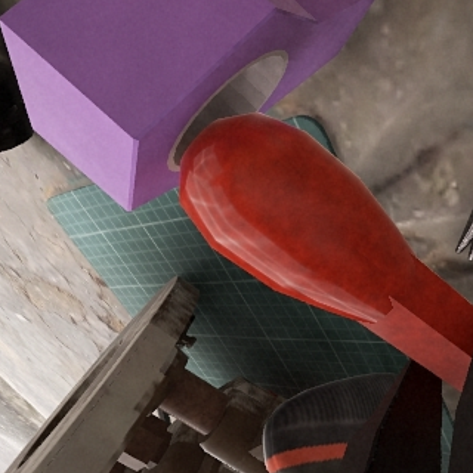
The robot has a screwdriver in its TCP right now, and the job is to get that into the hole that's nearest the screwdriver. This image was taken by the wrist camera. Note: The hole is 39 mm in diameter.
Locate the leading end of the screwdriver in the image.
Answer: (201, 142)

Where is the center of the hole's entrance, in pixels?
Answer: (232, 112)

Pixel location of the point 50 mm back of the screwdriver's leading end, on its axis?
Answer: (363, 266)

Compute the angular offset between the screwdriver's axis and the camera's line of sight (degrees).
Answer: 78 deg

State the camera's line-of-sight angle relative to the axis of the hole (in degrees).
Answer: 76 deg

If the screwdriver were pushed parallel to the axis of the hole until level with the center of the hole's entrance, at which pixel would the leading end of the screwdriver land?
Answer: (193, 135)

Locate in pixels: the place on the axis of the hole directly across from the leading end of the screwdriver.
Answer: (239, 118)

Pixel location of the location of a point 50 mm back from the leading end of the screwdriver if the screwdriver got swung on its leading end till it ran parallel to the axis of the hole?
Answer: (355, 281)

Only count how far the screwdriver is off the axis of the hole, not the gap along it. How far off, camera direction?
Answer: 9.9 mm too close to the camera.

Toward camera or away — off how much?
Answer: 9.9 mm toward the camera.

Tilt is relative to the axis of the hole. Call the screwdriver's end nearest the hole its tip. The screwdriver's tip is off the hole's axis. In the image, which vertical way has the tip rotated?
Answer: Down

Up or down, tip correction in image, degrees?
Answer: Up 5°

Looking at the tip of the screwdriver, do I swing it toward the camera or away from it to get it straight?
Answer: Away

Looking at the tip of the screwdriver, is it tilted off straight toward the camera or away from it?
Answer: Toward
